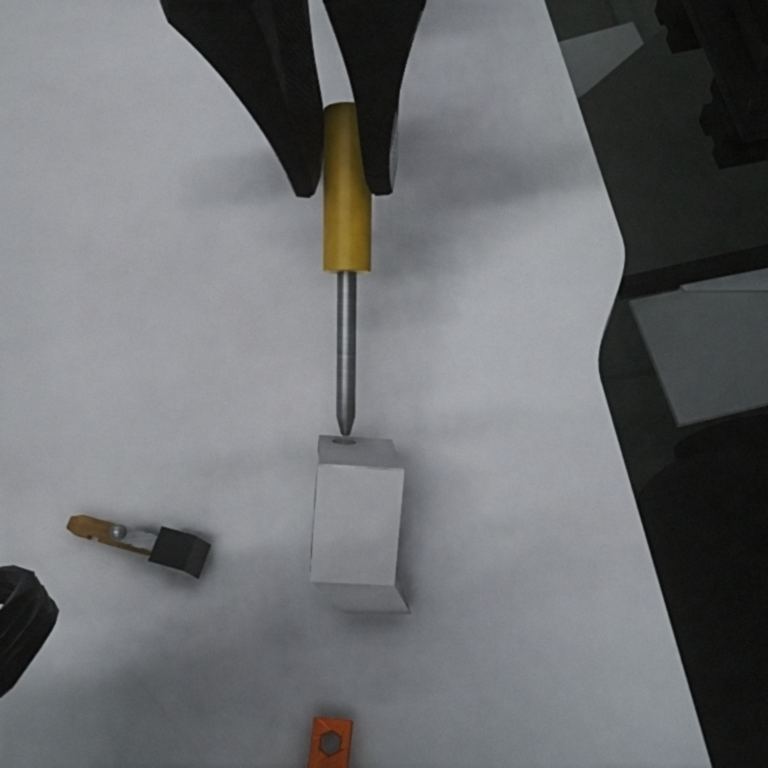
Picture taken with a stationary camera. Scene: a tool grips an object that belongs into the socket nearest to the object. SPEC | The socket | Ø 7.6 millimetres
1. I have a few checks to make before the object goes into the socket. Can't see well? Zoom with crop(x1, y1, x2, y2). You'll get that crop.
crop(280, 350, 410, 480)
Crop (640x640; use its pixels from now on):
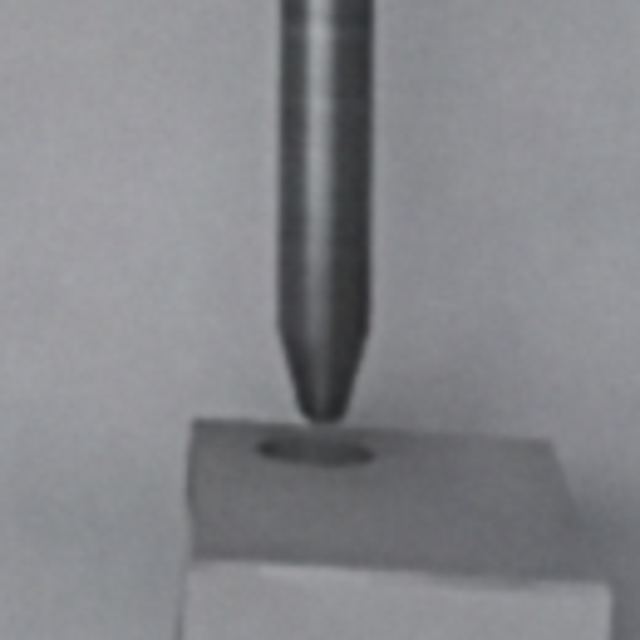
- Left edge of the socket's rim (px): [257, 447]
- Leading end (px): [323, 420]
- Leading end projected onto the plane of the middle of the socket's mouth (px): [321, 446]
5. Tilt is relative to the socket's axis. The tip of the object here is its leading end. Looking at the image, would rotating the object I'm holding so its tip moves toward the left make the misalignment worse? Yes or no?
No
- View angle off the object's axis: 83.7°
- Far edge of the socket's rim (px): [317, 439]
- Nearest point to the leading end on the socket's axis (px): [318, 425]
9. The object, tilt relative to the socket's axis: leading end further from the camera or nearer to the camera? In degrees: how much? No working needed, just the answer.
Nearer, 5.9°
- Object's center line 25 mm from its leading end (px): [326, 28]
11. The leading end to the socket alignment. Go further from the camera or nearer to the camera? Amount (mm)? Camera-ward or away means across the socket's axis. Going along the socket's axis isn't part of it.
Nearer, 1.6 mm
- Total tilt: 7.0°
